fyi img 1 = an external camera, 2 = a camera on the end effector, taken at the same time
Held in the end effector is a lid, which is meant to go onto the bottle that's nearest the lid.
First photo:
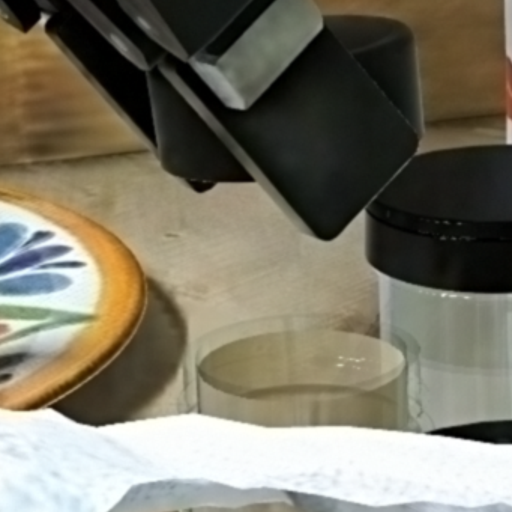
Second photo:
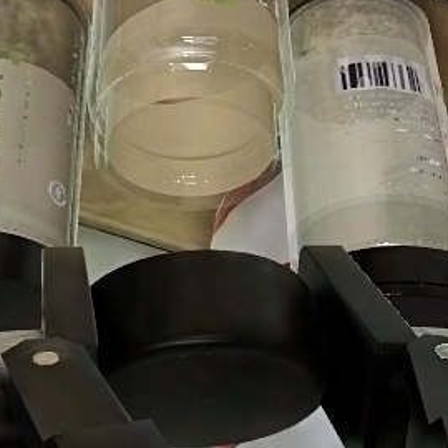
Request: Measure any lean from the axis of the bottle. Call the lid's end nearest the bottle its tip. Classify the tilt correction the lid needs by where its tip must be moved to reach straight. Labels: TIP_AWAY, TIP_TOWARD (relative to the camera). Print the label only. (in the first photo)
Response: TIP_AWAY

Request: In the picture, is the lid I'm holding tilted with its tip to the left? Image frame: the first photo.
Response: No
